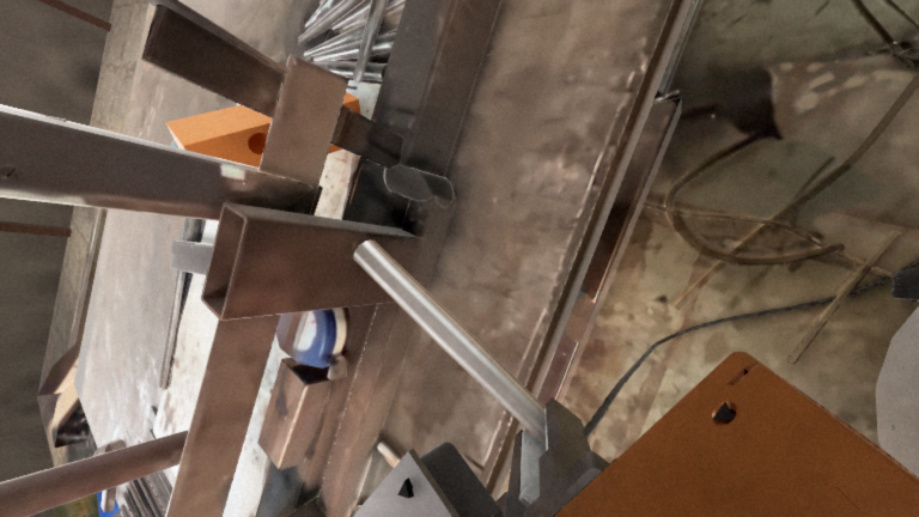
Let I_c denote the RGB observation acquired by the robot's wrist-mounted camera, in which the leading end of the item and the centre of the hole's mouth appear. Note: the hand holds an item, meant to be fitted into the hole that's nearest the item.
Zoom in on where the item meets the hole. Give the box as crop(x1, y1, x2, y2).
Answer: crop(190, 100, 430, 340)
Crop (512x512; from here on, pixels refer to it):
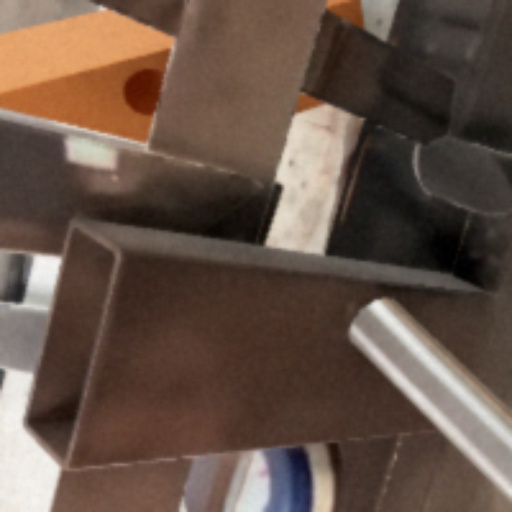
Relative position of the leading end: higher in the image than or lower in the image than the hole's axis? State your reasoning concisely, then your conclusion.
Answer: Leading end at (371, 319), hole at (149, 92)
Gap along the axis ≈ 140.1 mm
Pushed straight in, it lands at (156, 109)
Its miss has a component of 17.9 px down in the image
Scale that way ≈ 2.81 px/mm
Offset = 17.9 / 2.81 = 6.4 mm
Answer: lower
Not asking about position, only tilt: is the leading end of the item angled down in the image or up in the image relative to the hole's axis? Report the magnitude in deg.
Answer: up, 11 degrees
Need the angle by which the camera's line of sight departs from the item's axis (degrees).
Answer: 59 degrees
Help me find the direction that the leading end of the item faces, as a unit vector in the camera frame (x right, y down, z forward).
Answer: [-0.71, -0.62, 0.33]
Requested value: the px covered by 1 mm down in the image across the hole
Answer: 2.9
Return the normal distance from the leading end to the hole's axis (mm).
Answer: 6.4 mm
